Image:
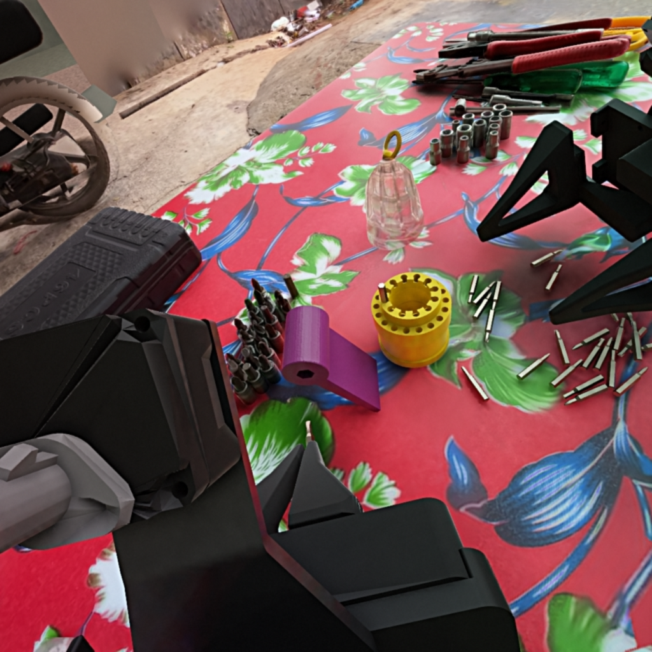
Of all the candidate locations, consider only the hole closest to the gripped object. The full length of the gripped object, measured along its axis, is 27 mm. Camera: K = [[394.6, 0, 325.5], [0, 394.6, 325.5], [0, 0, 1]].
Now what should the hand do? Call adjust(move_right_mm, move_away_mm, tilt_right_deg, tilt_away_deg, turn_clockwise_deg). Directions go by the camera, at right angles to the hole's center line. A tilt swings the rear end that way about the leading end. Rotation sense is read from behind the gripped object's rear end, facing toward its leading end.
adjust(-2.3, 3.4, -8, 5, 0)
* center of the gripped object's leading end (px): [307, 421]
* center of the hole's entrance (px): [305, 374]
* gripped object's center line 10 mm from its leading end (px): [310, 439]
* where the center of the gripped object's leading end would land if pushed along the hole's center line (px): [309, 371]
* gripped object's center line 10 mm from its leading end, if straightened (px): [307, 440]
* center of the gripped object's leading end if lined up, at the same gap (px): [303, 423]
